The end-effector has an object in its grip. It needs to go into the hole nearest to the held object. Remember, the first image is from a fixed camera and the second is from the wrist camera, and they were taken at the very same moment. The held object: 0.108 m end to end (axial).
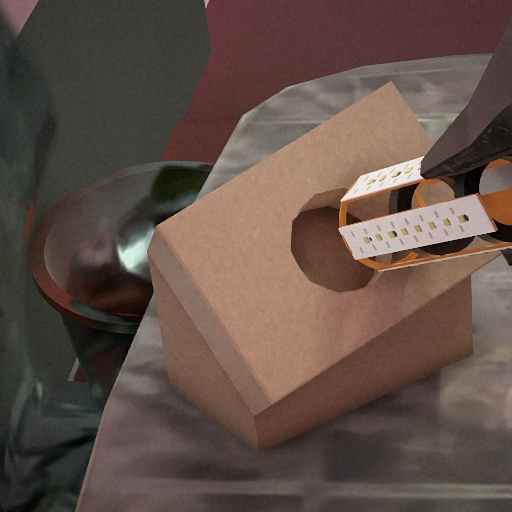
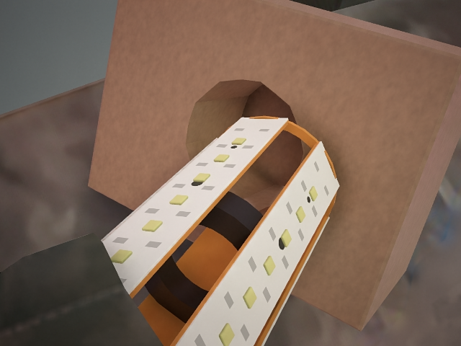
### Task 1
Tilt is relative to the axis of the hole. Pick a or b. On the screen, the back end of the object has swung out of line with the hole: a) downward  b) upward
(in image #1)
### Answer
a

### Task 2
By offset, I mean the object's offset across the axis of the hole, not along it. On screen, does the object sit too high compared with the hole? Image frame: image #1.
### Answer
Yes

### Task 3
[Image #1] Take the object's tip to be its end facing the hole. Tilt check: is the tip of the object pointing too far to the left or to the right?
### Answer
left

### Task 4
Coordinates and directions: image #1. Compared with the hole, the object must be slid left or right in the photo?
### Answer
Left
